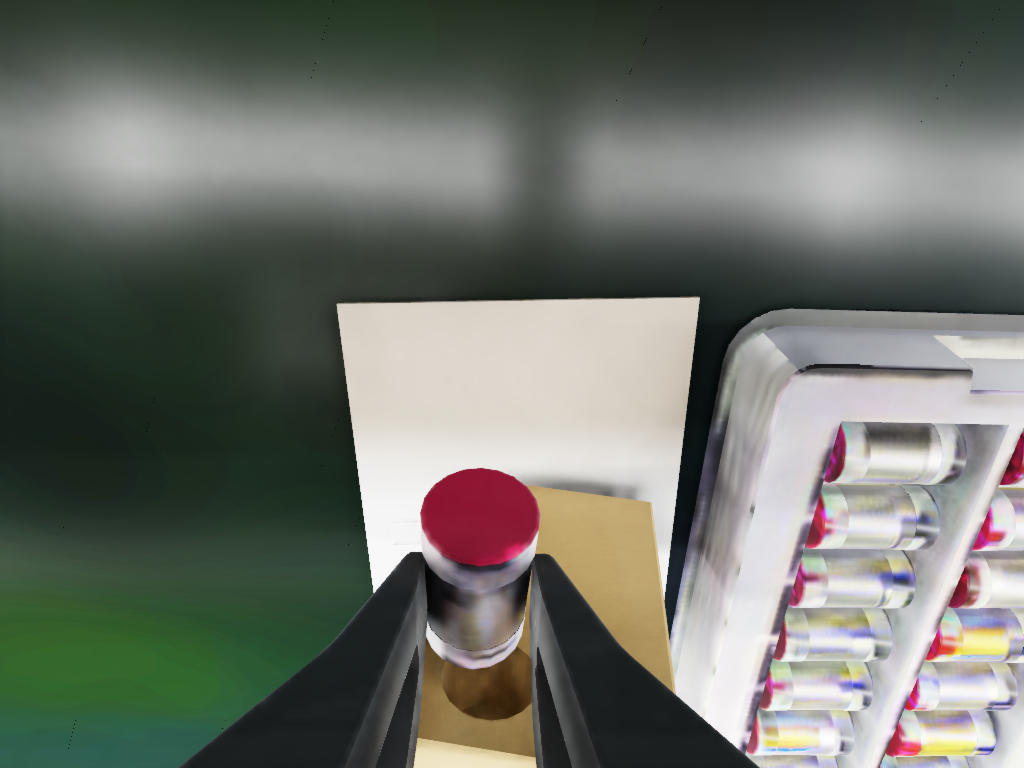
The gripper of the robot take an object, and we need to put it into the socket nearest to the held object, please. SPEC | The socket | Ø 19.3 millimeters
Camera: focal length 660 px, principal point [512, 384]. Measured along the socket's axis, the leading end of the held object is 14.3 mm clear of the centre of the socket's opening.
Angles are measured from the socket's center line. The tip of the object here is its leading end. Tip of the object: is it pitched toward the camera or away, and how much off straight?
Away, 16°
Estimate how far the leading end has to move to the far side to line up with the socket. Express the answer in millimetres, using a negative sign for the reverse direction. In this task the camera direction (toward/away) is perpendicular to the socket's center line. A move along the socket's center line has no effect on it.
0.0
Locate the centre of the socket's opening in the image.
[490, 676]
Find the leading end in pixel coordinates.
[473, 621]
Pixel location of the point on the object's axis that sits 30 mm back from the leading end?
[479, 526]
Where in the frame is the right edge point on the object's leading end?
[523, 625]
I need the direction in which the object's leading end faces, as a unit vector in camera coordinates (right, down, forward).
[-0.07, 0.75, 0.66]
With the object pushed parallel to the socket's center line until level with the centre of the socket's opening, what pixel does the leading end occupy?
[469, 675]
